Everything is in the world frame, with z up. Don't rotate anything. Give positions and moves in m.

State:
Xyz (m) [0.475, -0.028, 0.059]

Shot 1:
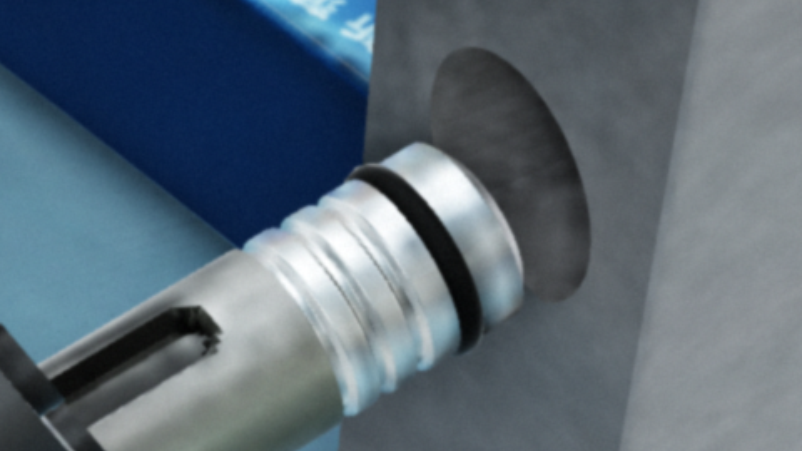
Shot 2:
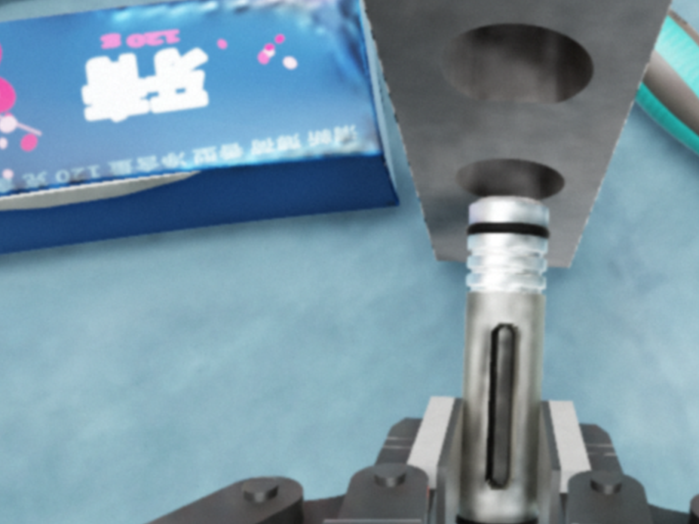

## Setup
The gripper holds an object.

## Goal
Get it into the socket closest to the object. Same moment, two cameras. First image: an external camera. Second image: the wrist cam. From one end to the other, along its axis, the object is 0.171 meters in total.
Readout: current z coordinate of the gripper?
0.059 m
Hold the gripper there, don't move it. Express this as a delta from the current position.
[0.000, 0.000, 0.000]
